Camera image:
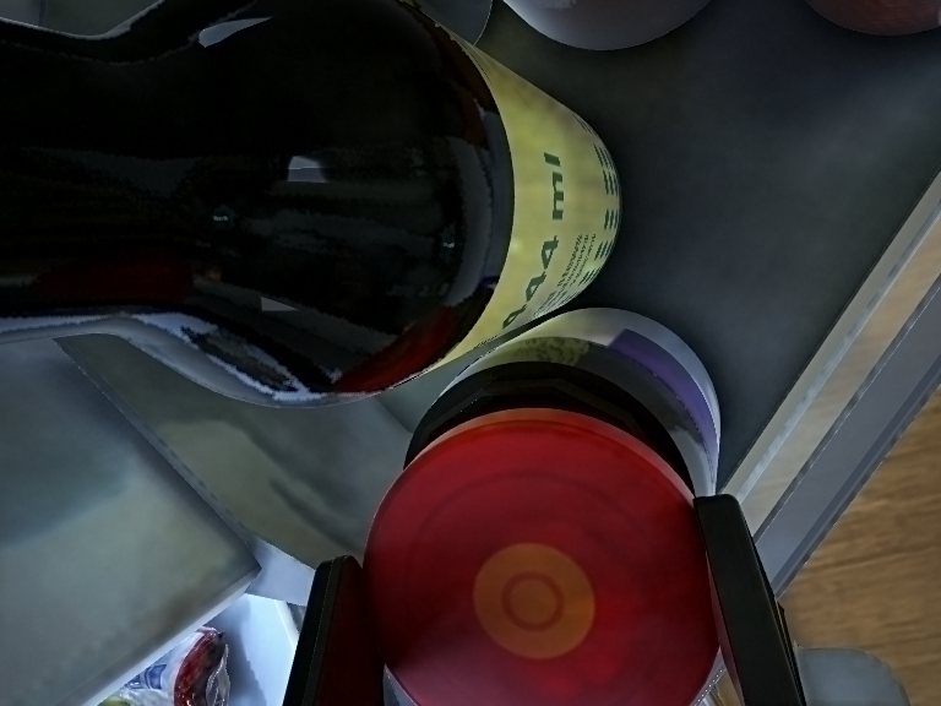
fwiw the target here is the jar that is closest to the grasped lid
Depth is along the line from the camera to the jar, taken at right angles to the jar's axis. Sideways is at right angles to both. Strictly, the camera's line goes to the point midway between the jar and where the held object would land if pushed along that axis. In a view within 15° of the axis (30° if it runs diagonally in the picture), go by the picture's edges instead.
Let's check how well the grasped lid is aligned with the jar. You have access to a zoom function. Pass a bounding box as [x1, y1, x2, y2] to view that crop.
[210, 186, 730, 706]
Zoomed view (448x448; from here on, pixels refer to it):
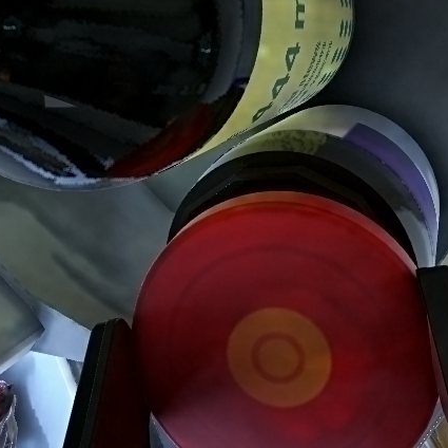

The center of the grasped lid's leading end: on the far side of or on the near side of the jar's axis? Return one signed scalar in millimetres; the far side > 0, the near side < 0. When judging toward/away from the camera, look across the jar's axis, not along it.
2.7

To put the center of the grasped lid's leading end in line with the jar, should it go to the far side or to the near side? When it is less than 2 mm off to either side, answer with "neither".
Near side

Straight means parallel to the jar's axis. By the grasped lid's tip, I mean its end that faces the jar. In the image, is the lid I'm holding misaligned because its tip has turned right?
No

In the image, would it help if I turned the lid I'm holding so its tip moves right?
Yes

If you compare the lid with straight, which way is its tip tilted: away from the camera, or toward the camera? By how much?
Away from the camera, 5 degrees

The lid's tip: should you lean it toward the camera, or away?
toward

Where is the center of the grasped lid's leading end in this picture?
[284, 334]

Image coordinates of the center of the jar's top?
[275, 290]

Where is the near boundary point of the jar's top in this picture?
[337, 188]

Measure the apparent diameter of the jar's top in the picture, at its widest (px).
249

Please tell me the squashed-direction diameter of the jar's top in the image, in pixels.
218

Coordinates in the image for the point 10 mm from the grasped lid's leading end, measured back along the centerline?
[278, 355]

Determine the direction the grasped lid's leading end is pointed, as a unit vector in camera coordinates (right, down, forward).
[0.21, -0.14, 0.97]

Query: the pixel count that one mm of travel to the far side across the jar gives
3.9

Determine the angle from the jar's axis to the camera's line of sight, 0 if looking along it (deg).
27

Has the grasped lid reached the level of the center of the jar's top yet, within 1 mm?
No

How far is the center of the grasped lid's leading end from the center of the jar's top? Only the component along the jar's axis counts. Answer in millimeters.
9.8 mm

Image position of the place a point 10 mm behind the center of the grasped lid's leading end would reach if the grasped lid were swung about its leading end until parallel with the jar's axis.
[272, 356]

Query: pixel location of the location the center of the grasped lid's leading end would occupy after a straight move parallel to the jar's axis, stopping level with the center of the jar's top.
[294, 315]

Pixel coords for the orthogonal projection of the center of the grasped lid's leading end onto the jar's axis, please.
[264, 307]

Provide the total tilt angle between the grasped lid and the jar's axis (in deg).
8
